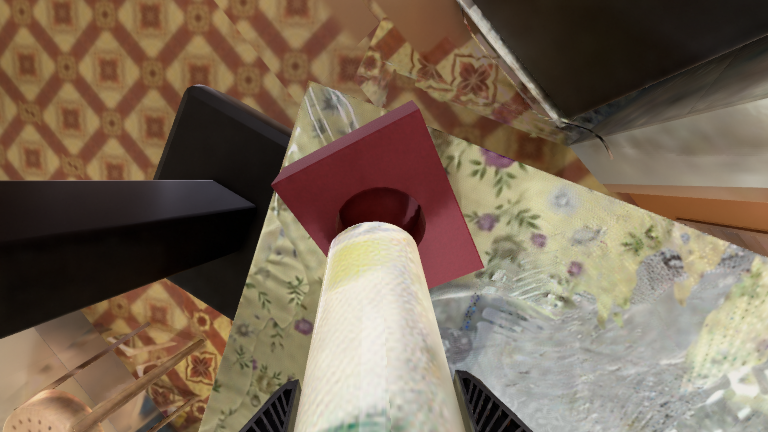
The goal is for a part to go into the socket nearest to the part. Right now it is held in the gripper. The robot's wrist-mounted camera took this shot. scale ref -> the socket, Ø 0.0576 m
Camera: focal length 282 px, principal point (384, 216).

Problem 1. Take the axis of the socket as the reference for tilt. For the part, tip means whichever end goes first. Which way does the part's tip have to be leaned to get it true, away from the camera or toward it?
Away

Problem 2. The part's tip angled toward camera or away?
toward

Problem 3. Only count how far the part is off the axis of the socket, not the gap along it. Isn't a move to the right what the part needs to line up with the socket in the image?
Yes

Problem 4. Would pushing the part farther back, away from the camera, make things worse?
Yes
